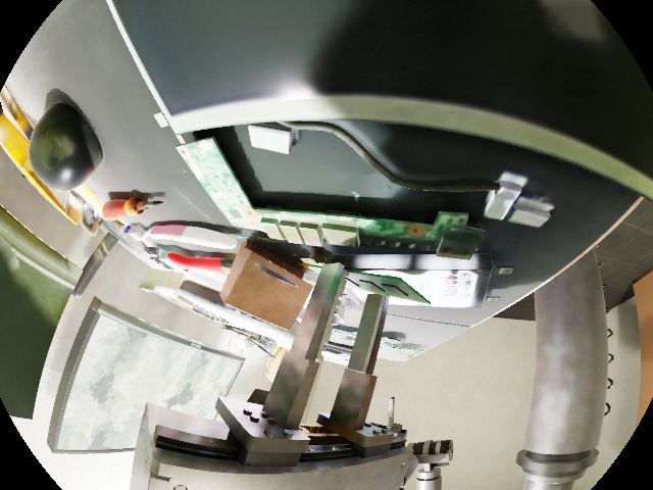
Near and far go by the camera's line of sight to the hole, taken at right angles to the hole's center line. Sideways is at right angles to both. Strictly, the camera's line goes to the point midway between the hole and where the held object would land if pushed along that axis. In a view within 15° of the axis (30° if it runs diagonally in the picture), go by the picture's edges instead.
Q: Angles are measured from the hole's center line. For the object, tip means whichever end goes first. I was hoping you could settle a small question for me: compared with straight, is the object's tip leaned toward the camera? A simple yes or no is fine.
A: Yes
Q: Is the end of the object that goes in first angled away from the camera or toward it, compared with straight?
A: toward
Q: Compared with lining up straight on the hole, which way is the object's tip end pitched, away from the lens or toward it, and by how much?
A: Toward the lens, 2°
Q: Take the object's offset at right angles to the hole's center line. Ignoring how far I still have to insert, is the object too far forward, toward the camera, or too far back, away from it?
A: It's too far back.
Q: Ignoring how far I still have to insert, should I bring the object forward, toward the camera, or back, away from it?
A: I should bring it forward.
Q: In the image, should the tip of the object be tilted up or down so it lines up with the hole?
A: up
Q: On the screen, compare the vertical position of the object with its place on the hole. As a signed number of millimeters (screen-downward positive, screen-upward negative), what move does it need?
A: +12 mm
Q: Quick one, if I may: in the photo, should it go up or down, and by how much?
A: Down, 12 mm
